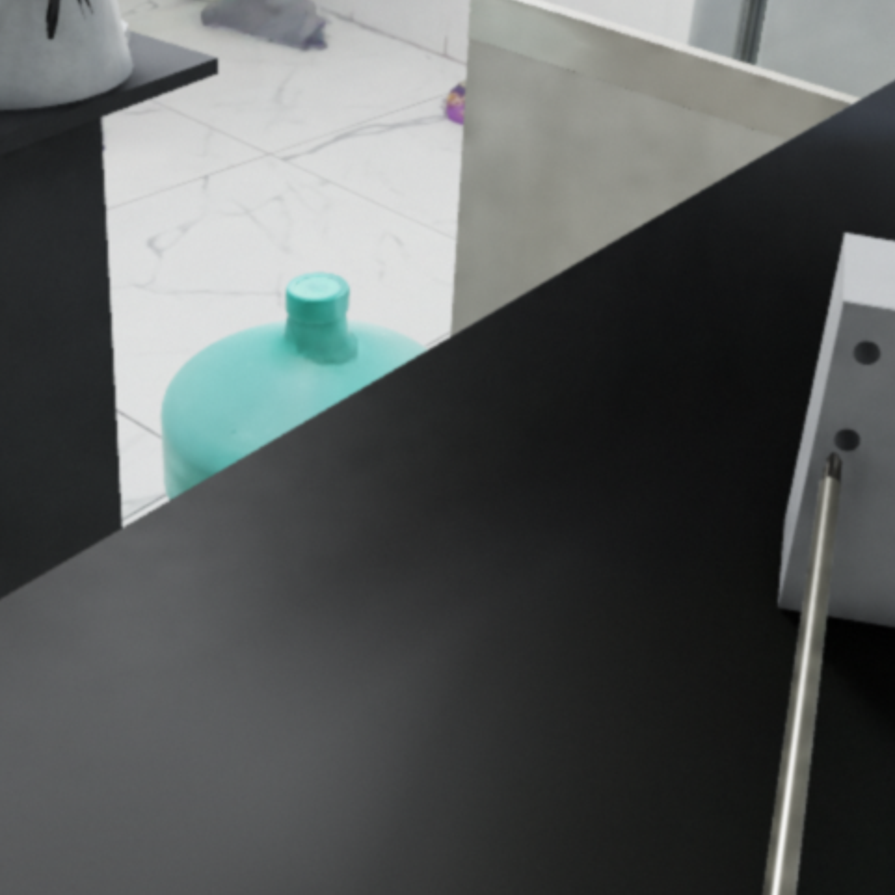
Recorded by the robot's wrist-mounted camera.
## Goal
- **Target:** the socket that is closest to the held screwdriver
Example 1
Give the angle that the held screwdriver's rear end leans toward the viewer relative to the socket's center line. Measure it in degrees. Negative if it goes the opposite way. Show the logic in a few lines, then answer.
Leading end at (834, 453)
50 mm back along its center line: (815, 594)
If it were straight, that would be at (830, 596)
The difference has a component of 1.5 px toward the viewer
At about 3.65 px/mm, that's 1.5 / 3.65 = 0.4 mm
Its rear end leans asin(0.4 / 50) = 0° that way
Answer: 0

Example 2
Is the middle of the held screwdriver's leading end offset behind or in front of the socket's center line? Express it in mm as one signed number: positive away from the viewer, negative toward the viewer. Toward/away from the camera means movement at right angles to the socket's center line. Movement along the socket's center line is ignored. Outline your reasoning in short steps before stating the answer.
Leading end at (834, 453), socket at (847, 440)
Gap along the axis ≈ 8.4 mm
Pushed straight in, it lands at (834, 434)
Its miss has a component of 5.6 px toward the viewer
Scale that way ≈ 3.23 px/mm
Offset = 5.6 / 3.23 = 1.7 mm
Answer: -1.7

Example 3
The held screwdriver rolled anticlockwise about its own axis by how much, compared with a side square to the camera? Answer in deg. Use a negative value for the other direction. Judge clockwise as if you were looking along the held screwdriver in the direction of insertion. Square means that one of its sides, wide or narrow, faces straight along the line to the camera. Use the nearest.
-10
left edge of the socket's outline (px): (833, 439)
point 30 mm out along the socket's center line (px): (846, 516)
